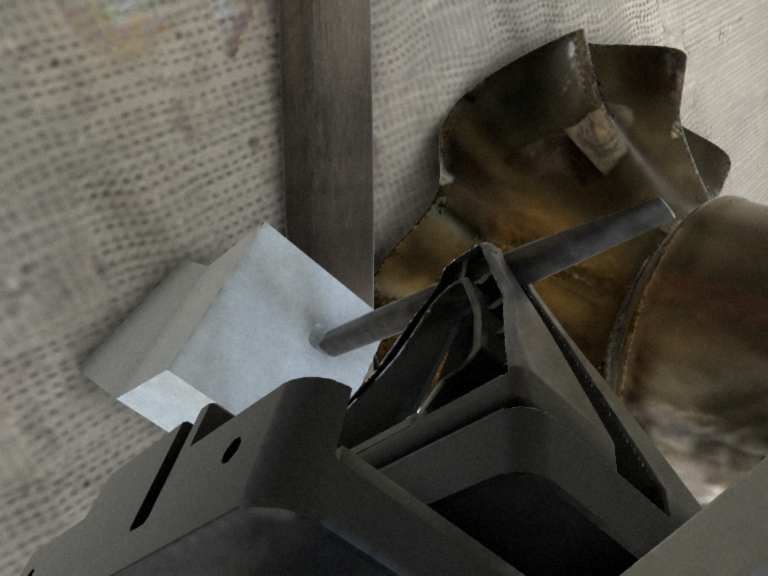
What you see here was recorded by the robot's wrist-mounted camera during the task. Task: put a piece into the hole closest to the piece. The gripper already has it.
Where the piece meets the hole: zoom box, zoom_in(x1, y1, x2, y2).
zoom_in(290, 290, 400, 400)
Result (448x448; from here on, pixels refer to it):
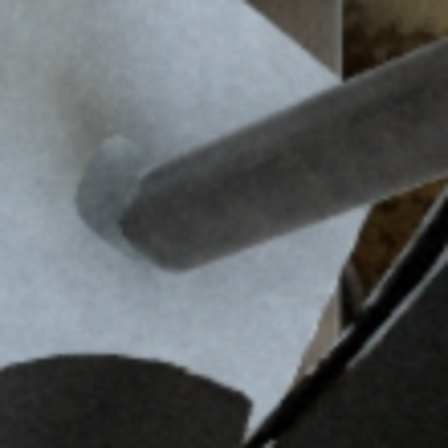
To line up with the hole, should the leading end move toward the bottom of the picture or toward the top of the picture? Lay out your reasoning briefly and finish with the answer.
Leading end at x=159, y=223, hole at x=130, y=198
Gap along the axis ≈ 2.7 mm
Pushed straight in, it lands at x=140, y=231
Its miss has a component of 34.0 px toward the bottom of the picture
Scale that way ≈ 13.3 px/mm
Offset = 34.0 / 13.3 = 2.6 mm
=> up
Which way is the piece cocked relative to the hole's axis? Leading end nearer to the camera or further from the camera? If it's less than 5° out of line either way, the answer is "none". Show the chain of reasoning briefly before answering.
If it were straight, the piece would be seen about 35° from end-on
It's seen about 35° from end-on
Its back end leans 35 - 35 = 0°
=> none
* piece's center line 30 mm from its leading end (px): x=404, y=123
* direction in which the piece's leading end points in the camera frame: [-0.60, 0.28, 0.75]
